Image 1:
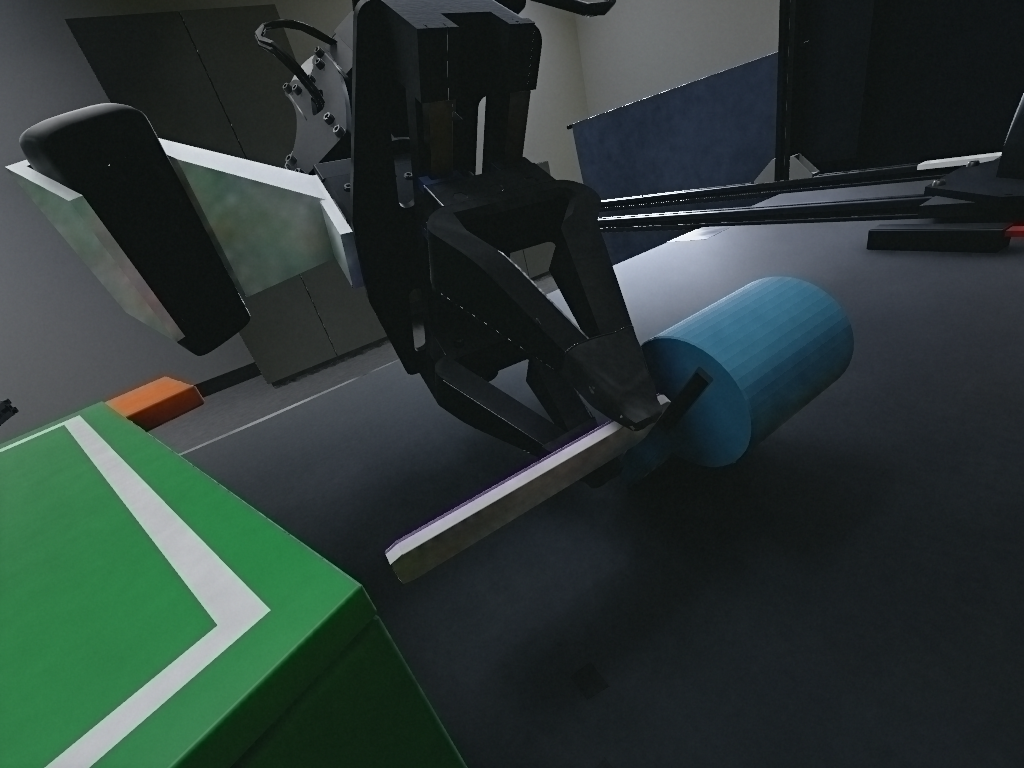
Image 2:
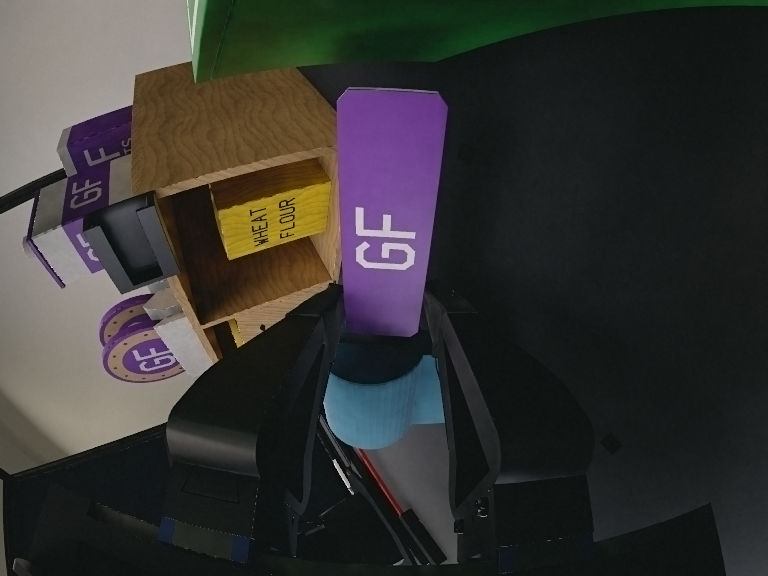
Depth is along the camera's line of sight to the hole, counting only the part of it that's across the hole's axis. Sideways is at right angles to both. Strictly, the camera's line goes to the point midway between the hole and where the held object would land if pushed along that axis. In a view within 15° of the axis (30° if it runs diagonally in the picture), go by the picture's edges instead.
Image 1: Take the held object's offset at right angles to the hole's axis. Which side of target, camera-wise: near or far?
Far.
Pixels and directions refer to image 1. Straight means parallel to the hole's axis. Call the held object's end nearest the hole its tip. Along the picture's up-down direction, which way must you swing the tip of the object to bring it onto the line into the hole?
Upward
